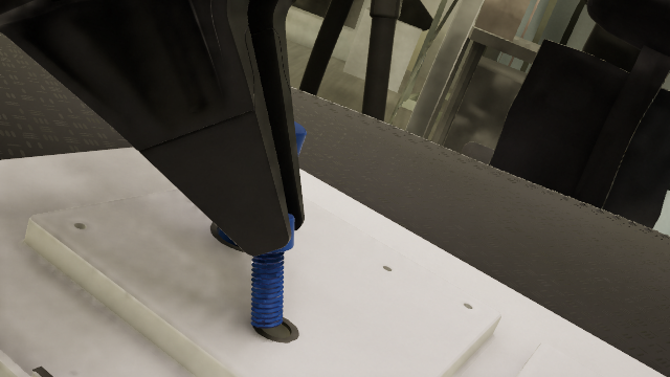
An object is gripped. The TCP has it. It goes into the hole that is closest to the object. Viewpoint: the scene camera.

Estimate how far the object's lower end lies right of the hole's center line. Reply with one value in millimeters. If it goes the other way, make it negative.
-3
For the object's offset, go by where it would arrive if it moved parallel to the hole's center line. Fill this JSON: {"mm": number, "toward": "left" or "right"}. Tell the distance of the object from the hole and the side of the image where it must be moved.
{"mm": 3, "toward": "right"}
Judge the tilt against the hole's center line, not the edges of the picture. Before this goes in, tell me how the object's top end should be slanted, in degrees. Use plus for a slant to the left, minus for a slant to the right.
-19°
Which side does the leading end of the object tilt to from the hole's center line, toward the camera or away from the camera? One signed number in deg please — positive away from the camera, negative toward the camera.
-9
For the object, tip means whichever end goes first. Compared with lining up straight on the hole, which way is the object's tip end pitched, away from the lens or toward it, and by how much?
Toward the lens, 9°
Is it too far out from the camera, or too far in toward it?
Too far in toward the camera, 4 mm.
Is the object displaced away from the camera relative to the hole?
No
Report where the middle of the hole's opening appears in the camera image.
[275, 327]
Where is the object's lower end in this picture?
[266, 323]
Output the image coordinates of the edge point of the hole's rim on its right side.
[291, 333]
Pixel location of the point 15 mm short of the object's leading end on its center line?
[267, 266]
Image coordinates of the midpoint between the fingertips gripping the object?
[276, 241]
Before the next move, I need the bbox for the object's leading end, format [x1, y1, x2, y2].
[250, 317, 283, 328]
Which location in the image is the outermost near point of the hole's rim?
[272, 336]
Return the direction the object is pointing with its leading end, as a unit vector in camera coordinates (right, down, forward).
[-0.03, 0.99, 0.16]
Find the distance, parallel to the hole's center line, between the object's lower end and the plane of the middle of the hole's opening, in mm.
3 mm
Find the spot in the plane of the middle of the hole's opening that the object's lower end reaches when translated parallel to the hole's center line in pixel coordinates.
[263, 331]
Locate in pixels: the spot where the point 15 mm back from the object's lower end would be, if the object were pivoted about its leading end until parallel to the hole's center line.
[285, 273]
